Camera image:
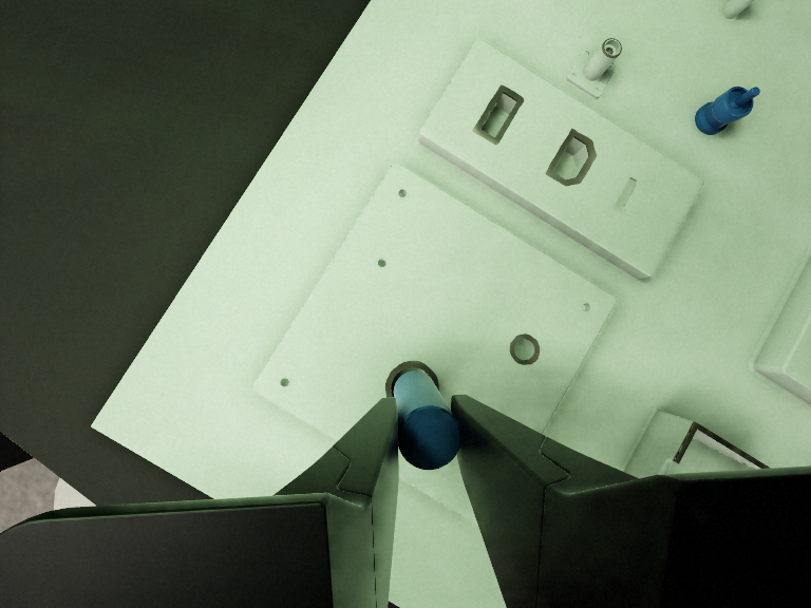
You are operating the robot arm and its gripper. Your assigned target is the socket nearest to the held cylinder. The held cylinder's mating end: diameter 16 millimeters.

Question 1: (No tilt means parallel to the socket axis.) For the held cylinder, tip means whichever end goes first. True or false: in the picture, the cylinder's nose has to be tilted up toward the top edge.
False
